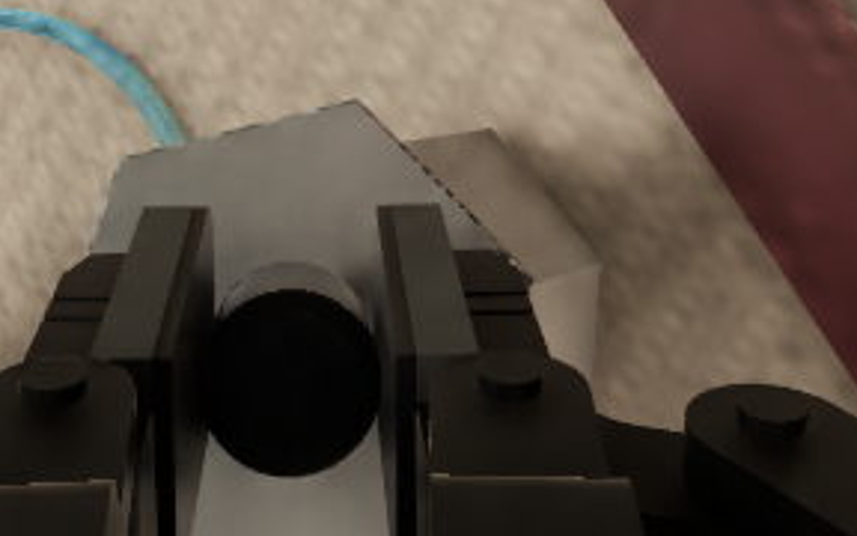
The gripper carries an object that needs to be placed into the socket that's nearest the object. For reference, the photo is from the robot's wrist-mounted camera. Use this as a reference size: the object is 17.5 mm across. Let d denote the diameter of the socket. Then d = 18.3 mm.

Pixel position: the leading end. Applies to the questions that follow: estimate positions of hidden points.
(292, 337)
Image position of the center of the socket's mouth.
(289, 340)
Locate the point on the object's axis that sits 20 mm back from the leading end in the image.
(291, 365)
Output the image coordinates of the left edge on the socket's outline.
(211, 340)
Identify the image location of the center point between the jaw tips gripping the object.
(293, 322)
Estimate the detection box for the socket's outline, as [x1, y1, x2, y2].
[211, 261, 366, 422]
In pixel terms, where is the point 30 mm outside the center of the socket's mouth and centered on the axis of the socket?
(285, 328)
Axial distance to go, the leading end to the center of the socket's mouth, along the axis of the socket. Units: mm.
Unclear from nearly end-on: about 0 to 15 mm. A side view would settle it.
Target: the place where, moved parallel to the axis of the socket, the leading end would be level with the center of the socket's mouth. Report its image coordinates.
(292, 339)
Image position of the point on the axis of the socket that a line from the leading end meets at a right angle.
(288, 339)
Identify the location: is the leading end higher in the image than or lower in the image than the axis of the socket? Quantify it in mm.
0.2 mm higher
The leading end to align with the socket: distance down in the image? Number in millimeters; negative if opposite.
0.2
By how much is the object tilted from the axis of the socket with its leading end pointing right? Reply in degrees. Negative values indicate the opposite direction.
0
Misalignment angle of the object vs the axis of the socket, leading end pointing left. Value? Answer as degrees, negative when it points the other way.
0
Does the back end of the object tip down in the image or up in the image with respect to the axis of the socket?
Down
